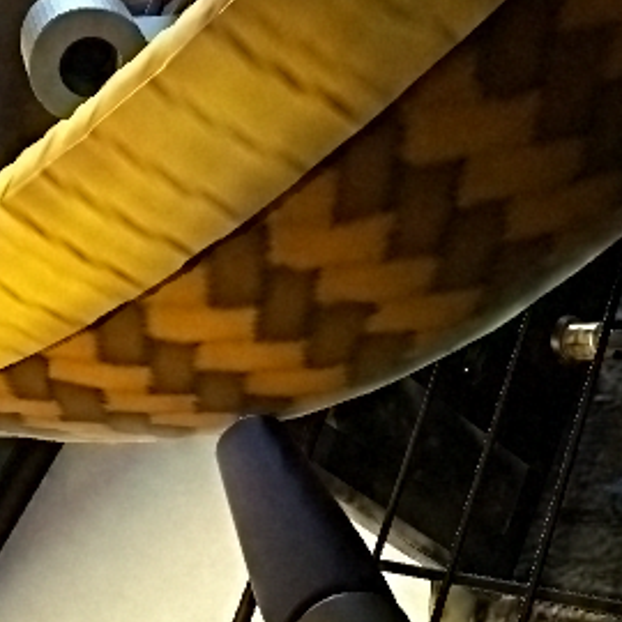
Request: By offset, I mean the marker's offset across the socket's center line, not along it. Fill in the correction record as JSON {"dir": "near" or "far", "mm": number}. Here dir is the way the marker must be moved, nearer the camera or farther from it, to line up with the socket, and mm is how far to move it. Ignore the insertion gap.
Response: {"dir": "near", "mm": 4}
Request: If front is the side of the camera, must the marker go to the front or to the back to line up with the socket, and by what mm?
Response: To the front, 4 mm.
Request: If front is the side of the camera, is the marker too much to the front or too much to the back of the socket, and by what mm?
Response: Too much to the back, 4 mm.
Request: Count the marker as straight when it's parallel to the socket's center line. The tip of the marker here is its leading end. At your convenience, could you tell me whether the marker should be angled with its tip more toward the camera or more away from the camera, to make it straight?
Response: Away
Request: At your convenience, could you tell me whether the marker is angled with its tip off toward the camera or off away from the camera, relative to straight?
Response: Toward
